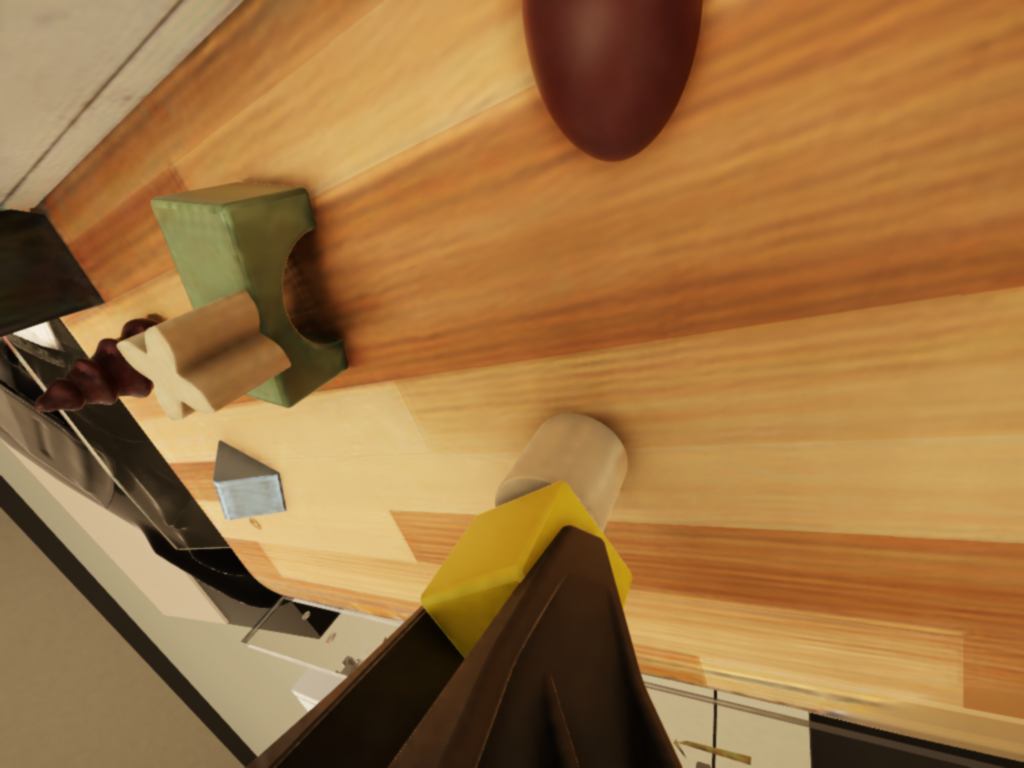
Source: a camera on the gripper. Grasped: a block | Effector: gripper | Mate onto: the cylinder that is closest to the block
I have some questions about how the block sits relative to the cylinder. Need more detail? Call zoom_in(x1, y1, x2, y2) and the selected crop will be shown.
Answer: zoom_in(420, 410, 680, 670)
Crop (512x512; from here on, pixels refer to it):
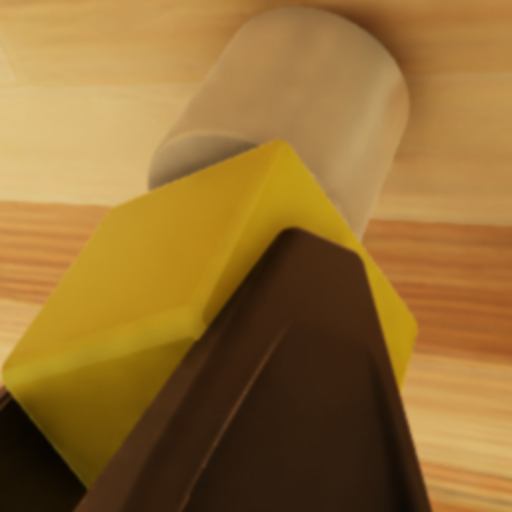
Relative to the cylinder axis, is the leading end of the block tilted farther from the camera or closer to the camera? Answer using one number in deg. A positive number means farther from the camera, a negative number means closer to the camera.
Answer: 6
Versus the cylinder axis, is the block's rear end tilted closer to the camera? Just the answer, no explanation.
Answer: yes
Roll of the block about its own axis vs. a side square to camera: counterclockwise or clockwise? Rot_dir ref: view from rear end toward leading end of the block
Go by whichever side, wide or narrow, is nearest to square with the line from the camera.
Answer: clockwise
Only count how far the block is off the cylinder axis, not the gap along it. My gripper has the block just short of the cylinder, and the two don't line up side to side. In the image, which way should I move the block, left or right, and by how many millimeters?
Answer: Left, 4.0 mm
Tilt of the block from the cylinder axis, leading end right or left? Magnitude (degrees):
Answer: left, 1 deg
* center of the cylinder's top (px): (243,221)
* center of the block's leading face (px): (259,260)
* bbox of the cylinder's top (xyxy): [145, 131, 352, 302]
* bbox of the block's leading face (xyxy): [112, 131, 423, 369]
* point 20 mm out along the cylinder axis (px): (177,345)
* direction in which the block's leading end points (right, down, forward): [0.39, -0.41, 0.82]
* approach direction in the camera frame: [0.43, -0.49, 0.76]
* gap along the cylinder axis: 4.0 mm
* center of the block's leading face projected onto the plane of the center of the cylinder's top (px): (271,236)
